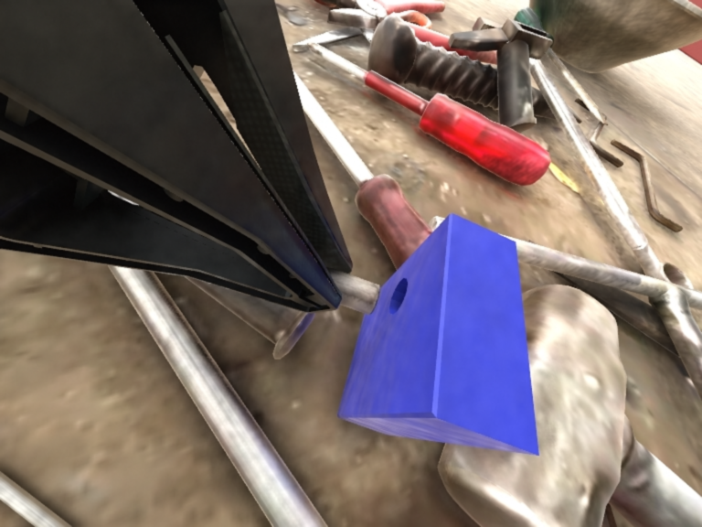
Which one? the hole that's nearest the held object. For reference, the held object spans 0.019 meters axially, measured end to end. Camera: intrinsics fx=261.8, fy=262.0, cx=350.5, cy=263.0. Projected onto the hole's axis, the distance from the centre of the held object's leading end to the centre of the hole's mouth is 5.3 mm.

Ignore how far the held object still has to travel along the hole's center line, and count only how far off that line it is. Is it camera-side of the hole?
No.

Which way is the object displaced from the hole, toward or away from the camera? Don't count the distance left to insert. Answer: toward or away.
away

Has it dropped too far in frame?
Yes

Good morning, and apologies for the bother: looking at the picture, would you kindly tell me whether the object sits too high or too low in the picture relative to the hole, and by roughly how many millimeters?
Too low, by 4 mm

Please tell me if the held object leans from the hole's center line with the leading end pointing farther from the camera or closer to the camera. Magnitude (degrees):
3 deg closer

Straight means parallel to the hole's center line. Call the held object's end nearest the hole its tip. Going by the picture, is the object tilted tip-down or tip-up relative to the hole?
tip-up

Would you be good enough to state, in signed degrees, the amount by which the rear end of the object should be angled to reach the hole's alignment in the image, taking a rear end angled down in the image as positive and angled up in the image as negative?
-2°

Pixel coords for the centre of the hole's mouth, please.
(398, 296)

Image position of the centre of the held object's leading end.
(375, 300)

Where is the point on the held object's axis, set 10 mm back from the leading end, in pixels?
(345, 289)

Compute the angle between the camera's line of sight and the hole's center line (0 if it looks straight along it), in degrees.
72

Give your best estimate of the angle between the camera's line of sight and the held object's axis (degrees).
79

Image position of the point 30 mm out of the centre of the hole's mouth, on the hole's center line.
(305, 258)

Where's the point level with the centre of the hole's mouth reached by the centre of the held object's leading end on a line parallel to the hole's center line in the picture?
(390, 306)

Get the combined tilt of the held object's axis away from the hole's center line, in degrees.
3
